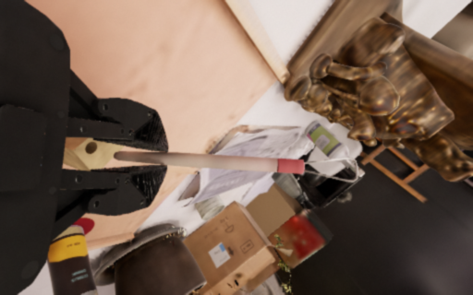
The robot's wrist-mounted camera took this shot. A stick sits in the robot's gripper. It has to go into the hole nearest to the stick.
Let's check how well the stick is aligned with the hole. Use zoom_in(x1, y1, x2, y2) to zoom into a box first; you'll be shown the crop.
zoom_in(60, 100, 160, 200)
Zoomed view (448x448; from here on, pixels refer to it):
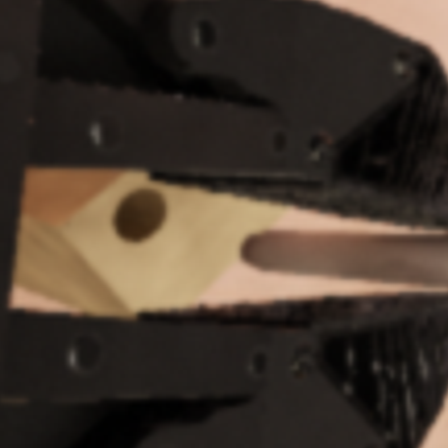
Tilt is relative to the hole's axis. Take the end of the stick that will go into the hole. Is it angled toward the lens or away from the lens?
Toward the lens
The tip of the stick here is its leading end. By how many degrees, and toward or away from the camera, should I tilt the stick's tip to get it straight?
6.9 degrees, away from the camera.
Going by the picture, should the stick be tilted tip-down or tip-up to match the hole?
tip-up
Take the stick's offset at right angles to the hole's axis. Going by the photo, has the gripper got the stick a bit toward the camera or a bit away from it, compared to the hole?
A bit away from the camera, 2.4 mm.
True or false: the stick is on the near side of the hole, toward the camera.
False
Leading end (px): [249, 249]
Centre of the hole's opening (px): [140, 215]
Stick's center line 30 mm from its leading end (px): [391, 258]
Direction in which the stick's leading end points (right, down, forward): [-1.00, -0.05, 0.07]
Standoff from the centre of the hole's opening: 26.4 mm
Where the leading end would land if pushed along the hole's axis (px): [151, 215]
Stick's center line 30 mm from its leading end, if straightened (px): [370, 291]
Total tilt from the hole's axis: 16.2°
